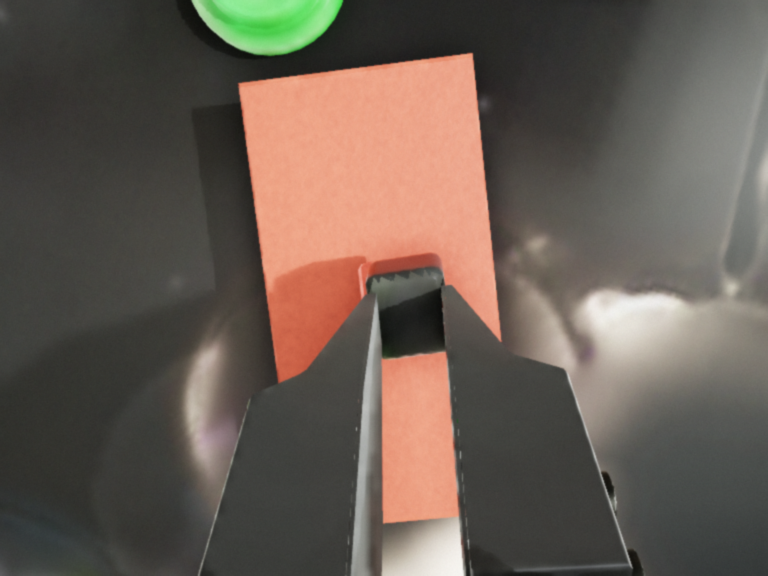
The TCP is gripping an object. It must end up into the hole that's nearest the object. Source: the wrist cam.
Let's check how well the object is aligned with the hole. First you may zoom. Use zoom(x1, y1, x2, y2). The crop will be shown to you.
zoom(280, 170, 500, 390)
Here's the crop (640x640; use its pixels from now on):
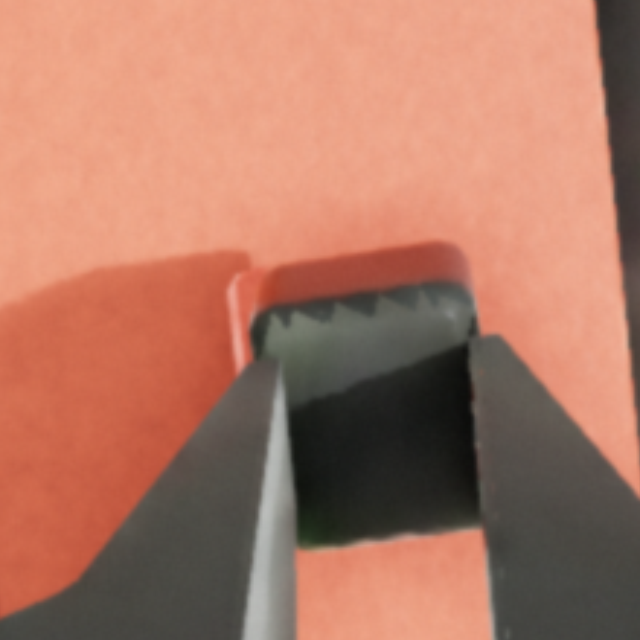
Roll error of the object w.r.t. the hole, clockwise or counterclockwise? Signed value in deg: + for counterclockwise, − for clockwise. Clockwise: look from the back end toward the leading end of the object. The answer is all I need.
3
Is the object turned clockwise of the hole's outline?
No.
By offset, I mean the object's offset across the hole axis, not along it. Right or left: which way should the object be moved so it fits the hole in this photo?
left
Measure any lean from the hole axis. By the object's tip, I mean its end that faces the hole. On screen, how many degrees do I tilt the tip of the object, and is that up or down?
12°, down
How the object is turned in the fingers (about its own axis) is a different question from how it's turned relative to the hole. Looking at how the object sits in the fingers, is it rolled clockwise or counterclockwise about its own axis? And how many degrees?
counterclockwise, 4°
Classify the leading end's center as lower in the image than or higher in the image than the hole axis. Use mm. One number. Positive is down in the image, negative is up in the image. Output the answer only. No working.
-3
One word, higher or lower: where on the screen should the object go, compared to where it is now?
lower
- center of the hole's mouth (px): [346, 381]
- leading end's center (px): [378, 361]
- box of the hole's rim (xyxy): [224, 246, 466, 513]
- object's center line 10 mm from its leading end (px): [377, 422]
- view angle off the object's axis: 19°
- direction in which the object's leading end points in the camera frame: [0.04, -0.31, 0.95]
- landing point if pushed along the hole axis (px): [381, 331]
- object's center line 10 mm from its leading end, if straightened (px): [376, 383]
